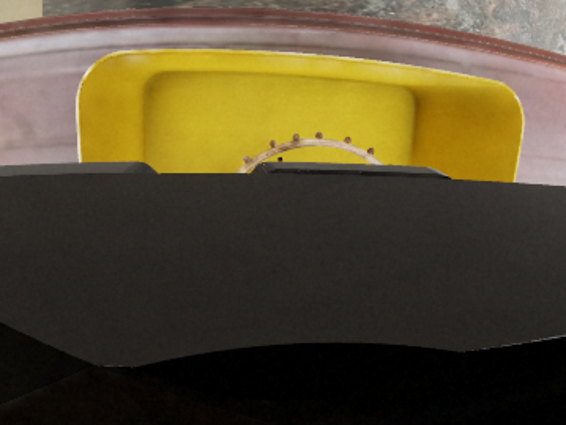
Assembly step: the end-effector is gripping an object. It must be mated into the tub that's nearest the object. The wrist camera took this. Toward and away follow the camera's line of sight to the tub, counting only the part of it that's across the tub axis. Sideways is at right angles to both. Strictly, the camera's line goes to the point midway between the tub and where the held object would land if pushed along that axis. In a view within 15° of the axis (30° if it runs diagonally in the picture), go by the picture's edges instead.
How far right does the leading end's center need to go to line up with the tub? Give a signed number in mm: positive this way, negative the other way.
5.9
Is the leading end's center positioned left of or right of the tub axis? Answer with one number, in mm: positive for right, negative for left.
-5.9
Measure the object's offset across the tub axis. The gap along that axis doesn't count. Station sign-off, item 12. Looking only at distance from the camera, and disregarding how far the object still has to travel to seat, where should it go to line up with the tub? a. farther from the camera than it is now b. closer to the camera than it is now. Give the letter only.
b
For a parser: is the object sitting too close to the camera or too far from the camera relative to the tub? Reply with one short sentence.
It is too far from the camera.
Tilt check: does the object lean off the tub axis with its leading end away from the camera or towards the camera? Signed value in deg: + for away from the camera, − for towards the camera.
-1
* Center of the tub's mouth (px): (320, 213)
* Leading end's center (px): (310, 240)
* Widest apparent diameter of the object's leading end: 214 px
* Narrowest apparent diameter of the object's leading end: 191 px
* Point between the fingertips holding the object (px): (211, 243)
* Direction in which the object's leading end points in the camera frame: [-0.07, -0.38, 0.92]
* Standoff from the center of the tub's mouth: 3.8 mm
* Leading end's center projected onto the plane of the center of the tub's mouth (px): (307, 235)
